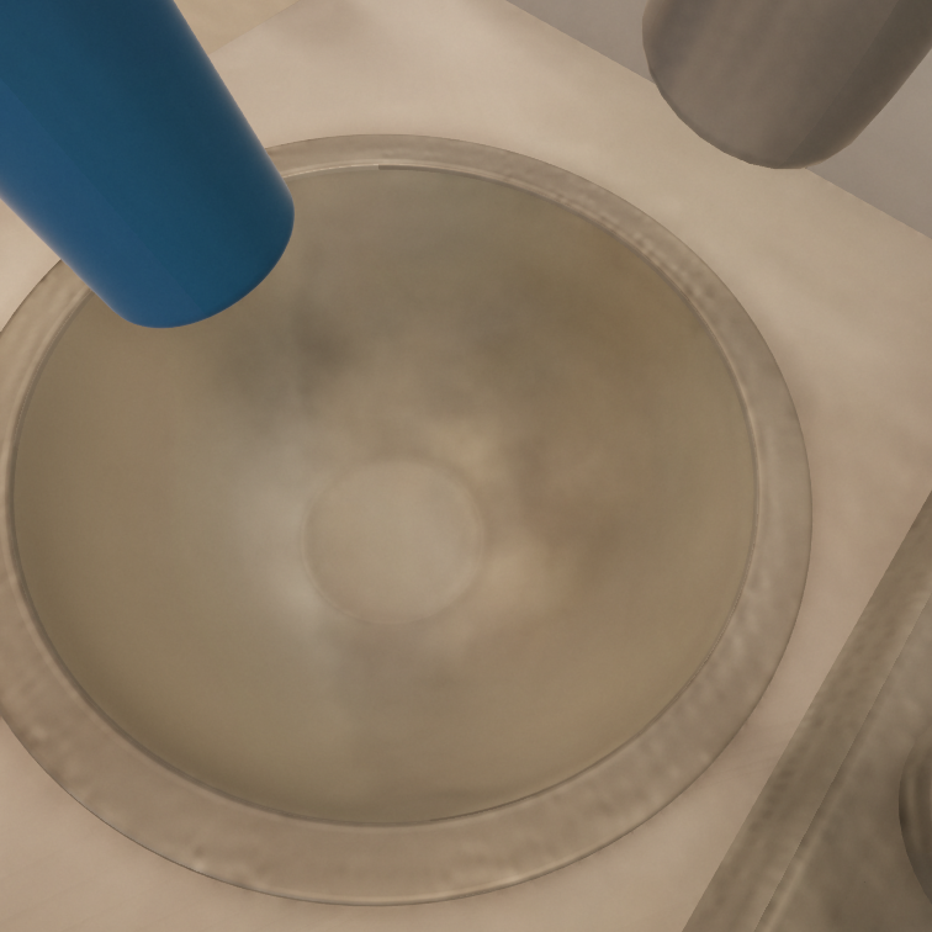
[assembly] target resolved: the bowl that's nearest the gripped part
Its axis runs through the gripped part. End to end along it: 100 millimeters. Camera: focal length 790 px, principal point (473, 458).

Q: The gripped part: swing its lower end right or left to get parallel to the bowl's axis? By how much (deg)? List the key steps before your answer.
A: Lower end at (207, 254)
30 mm back along its center line: (66, 76)
If it were straight, that would be at (150, 77)
The difference has a component of 89.9 px left
At about 8.86 px/mm, that's 89.9 / 8.86 = 10.1 mm
Its tail end leans asin(10.1 / 30) = 20° that way, so its lower end points right
Answer: 20° left
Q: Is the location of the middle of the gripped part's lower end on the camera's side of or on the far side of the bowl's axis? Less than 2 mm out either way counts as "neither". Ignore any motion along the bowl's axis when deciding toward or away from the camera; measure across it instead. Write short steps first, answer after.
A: Lower end at (207, 254), bowl at (399, 422)
Gap along the axis ≈ 39.3 mm
Pushed straight in, it lands at (251, 394)
Its miss has a component of 50.4 px away from the camera
Scale that way ≈ 4.38 px/mm
Offset = 50.4 / 4.38 = 11.5 mm
Answer: Far side
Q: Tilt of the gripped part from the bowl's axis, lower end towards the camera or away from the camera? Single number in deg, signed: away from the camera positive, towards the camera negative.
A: -9
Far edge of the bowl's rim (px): (343, 165)
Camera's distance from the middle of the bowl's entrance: 15.4 cm
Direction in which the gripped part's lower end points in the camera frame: [0.29, 0.51, 0.81]
